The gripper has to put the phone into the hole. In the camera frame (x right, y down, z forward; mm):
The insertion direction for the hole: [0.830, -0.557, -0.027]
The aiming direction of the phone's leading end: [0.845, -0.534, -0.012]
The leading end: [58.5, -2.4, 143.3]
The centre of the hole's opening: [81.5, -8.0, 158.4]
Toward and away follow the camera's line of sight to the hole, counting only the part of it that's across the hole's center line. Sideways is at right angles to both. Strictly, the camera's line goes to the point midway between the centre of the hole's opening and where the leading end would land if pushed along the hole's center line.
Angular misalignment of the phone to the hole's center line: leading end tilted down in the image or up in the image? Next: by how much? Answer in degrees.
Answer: Down, 1 degree
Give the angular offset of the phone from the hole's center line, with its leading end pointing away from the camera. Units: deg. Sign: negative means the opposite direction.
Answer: 1
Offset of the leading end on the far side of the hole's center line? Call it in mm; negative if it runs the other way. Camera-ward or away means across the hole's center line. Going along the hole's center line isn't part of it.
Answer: -17.1
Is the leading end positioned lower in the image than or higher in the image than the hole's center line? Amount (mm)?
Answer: Higher, 4.5 mm
